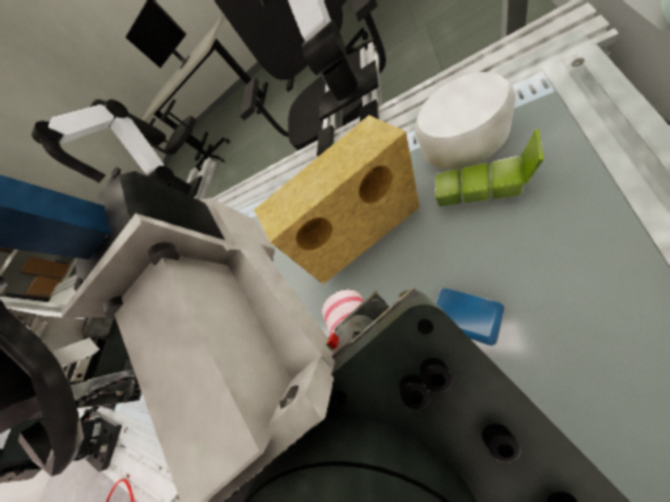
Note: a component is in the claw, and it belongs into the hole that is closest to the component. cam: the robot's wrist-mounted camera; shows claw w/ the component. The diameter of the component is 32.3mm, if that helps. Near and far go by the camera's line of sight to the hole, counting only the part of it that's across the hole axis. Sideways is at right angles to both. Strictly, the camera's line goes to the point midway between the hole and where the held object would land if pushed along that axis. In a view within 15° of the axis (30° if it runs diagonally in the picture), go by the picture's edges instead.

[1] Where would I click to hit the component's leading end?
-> (341,304)
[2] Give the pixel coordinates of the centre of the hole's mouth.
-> (314,234)
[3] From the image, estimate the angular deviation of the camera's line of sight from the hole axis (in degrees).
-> 45°
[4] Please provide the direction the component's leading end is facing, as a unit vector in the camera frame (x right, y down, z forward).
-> [-0.31, -0.52, 0.79]
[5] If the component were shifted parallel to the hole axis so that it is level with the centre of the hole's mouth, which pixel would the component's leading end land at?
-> (303,244)
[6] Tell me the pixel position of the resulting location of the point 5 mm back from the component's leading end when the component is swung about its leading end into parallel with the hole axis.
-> (345,309)
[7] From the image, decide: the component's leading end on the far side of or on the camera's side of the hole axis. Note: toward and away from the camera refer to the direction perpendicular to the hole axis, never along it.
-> Far side
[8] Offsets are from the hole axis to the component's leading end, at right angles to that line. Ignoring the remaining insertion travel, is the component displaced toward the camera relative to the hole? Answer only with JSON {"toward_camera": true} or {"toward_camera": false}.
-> {"toward_camera": false}
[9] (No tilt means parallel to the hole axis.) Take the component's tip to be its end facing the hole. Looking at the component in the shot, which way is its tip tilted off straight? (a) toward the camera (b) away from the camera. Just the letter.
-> b
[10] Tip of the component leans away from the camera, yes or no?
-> Yes
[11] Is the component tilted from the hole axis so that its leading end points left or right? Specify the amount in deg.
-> Right, 5°
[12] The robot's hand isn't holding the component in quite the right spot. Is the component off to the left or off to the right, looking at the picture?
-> It's off to the left.
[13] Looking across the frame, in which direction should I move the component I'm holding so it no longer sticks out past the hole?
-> To the right.
